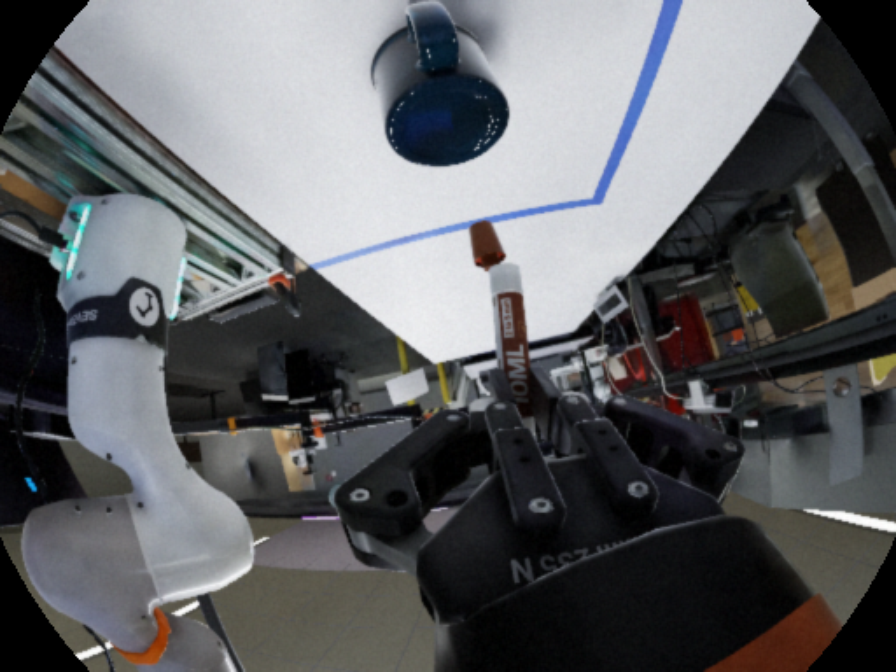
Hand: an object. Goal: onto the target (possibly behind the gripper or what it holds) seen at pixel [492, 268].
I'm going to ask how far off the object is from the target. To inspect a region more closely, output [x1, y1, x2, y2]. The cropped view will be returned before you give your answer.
[410, 190, 590, 370]
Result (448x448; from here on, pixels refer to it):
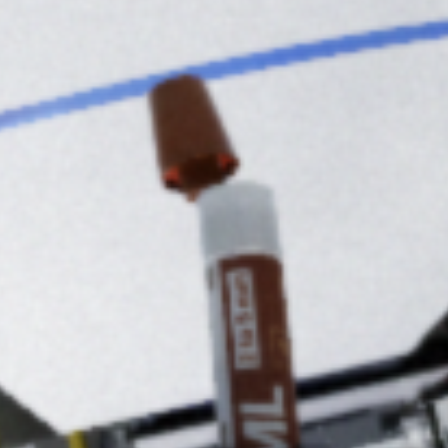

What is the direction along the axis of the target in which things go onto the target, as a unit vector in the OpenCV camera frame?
[-0.20, -0.95, 0.23]

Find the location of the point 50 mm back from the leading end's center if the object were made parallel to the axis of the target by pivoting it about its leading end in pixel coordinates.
[293, 413]

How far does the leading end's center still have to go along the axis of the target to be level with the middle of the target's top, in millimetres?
2.3 mm

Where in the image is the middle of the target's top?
[206, 195]

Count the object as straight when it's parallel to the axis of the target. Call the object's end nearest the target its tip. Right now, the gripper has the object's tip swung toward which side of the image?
Right

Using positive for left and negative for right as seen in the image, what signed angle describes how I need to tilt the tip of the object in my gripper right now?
9°

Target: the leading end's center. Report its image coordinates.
[235, 196]

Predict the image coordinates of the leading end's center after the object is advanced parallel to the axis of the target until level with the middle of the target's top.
[232, 188]

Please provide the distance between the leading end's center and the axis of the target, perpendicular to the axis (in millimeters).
6.3 mm
